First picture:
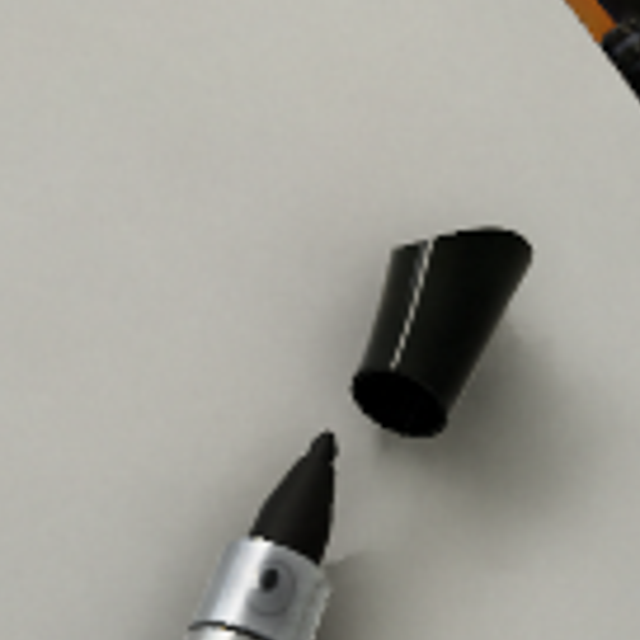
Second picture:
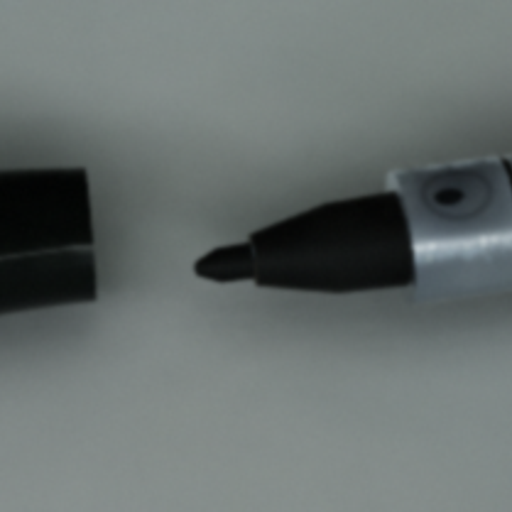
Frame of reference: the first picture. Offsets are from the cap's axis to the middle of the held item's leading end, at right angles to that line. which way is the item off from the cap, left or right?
left

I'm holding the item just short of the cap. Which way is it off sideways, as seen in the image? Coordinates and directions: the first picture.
Left.

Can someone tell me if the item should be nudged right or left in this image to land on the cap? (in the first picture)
It should be nudged right.

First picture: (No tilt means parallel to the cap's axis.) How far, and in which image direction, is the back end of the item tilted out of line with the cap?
5.1° to the right

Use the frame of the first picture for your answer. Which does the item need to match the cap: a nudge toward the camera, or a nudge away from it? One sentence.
It needs a nudge away from the camera.

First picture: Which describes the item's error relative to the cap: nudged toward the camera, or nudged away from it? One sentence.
It's nudged toward the camera.
